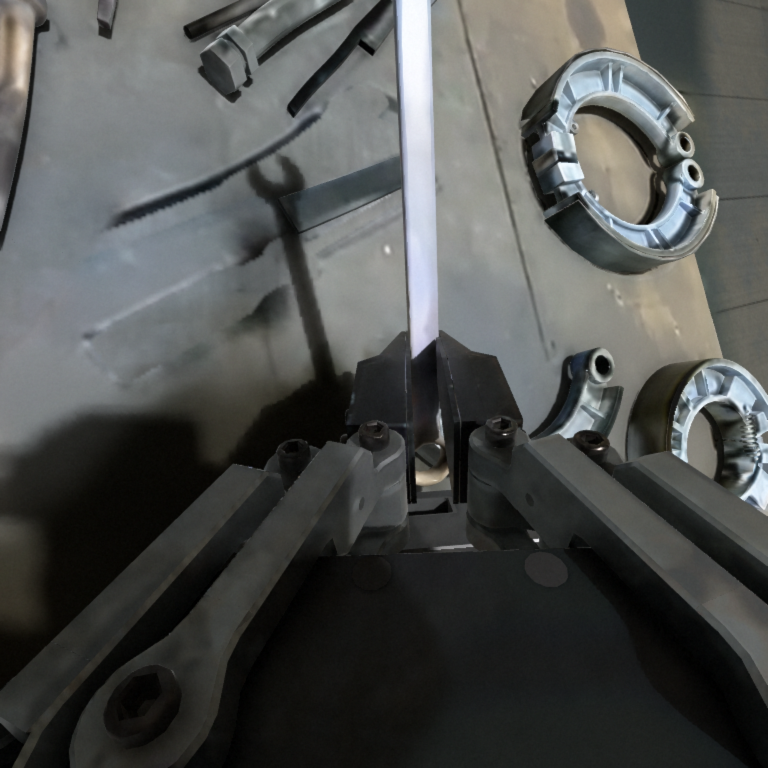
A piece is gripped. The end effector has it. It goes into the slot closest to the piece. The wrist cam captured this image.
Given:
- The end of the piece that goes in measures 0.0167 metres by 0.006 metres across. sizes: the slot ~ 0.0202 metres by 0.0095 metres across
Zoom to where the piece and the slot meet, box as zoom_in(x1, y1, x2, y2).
zoom_in(230, 290, 530, 590)
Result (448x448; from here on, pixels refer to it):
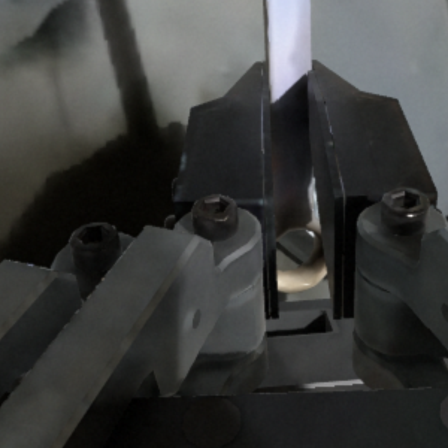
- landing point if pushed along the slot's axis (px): (294, 323)
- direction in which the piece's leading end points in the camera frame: [0.05, 0.96, 0.28]
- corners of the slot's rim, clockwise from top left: (233, 315), (325, 309), (334, 332), (236, 339)
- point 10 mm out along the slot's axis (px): (280, 281)
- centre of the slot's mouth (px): (282, 323)
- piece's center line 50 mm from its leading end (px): (287, 47)
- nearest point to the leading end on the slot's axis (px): (280, 286)
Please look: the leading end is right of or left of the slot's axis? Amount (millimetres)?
right, 2.5 mm
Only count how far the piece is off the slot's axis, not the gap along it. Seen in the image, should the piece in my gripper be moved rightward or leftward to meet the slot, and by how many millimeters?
Leftward, 2.5 mm
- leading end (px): (293, 286)
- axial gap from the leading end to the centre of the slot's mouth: 8.7 mm
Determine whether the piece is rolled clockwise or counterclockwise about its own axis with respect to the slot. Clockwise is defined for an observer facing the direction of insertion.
counterclockwise
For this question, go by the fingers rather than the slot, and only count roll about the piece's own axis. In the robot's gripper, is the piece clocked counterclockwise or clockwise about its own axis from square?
counterclockwise
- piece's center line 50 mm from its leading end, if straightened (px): (285, 46)
